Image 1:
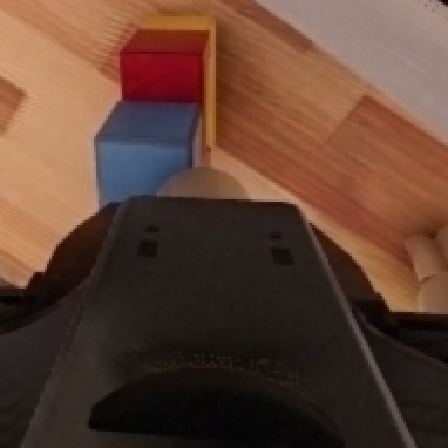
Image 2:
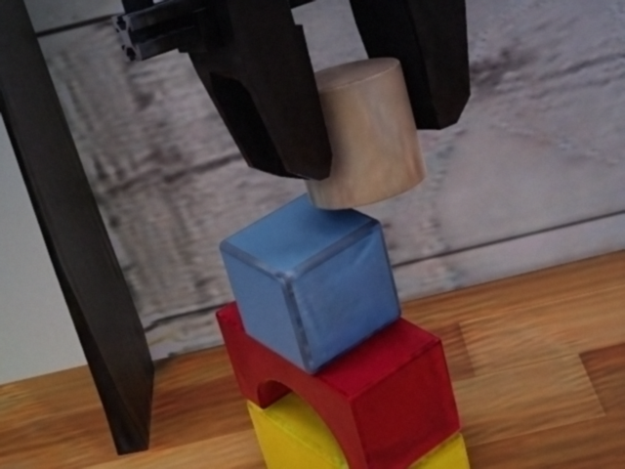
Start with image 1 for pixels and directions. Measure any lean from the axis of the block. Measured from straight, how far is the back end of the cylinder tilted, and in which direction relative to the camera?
13°, toward the camera
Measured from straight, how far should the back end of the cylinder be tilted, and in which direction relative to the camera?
13°, away from the camera
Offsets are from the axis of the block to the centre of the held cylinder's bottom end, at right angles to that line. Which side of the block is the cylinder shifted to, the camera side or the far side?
The far side, 1.4 mm.
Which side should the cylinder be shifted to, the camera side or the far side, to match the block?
The camera side, 1.4 mm.
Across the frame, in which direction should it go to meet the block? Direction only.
left
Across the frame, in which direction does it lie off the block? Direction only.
right
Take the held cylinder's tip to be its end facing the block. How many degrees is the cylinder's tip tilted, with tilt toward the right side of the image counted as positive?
-3°
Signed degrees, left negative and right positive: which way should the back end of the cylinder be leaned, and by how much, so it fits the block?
-3°
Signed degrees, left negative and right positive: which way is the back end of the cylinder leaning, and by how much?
+3°
